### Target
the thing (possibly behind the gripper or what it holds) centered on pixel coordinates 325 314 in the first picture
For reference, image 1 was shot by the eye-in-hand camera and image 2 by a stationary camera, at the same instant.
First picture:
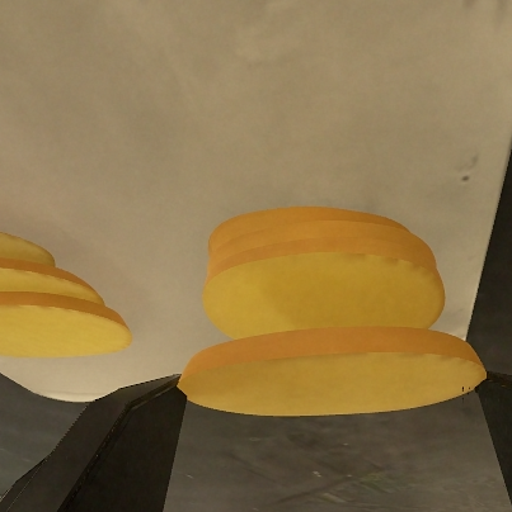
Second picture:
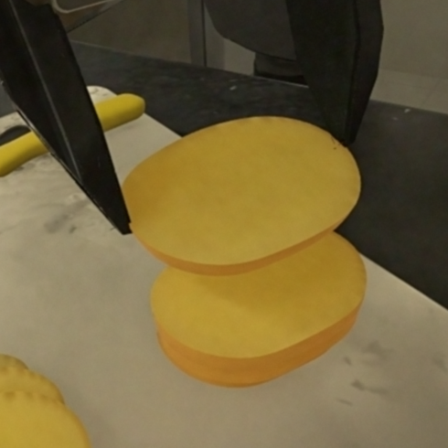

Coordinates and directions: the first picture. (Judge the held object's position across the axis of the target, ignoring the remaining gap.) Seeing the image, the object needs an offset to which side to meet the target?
The left

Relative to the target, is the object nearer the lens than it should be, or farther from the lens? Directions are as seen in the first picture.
Nearer

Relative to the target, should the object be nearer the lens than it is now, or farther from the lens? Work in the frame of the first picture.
Farther

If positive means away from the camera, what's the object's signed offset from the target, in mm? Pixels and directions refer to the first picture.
-13 mm

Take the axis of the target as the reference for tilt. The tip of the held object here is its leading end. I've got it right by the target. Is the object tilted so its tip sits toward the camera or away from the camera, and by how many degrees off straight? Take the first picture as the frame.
Tip toward the camera, 10°

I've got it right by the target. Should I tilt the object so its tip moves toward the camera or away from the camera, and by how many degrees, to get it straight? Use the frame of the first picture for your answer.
Tip away from the camera, 10°

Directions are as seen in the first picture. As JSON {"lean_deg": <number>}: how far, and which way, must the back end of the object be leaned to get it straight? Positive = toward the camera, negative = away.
{"lean_deg": 10}
